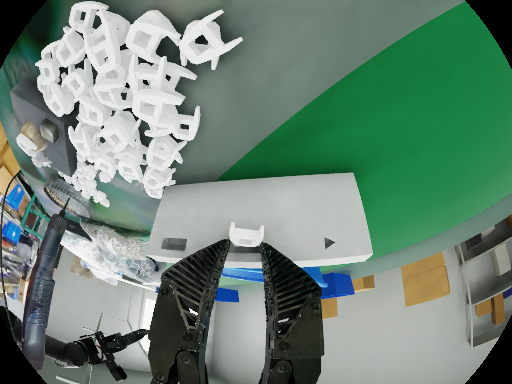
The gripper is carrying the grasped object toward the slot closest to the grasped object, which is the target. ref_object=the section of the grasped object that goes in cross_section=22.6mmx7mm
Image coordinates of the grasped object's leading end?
(245, 242)
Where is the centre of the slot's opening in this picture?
(244, 246)
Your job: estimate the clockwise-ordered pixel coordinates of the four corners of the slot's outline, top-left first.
(228, 239), (261, 239), (260, 253), (227, 253)
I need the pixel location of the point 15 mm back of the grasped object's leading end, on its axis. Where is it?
(246, 236)
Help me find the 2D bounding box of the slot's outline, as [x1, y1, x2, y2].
[227, 239, 261, 253]
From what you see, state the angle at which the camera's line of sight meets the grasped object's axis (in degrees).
17
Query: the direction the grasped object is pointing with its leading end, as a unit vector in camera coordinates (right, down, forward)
[-0.10, 0.53, 0.84]
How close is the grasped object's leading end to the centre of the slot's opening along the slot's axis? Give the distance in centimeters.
0.92 cm
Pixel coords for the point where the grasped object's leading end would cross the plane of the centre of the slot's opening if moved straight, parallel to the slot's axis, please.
(247, 246)
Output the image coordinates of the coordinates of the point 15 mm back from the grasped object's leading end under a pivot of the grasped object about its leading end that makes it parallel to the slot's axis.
(240, 235)
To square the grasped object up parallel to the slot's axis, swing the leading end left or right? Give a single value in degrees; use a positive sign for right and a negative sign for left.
16
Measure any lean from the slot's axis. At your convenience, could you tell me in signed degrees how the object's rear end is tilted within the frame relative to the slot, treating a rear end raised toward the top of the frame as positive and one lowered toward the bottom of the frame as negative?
-3°
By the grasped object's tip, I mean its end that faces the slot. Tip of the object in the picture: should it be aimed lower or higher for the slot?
lower
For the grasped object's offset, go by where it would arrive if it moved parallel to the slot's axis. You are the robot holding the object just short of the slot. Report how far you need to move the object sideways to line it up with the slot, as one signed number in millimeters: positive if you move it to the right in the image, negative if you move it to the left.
-2.9 mm
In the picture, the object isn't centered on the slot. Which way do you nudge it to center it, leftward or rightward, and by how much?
Leftward, 2.9 mm
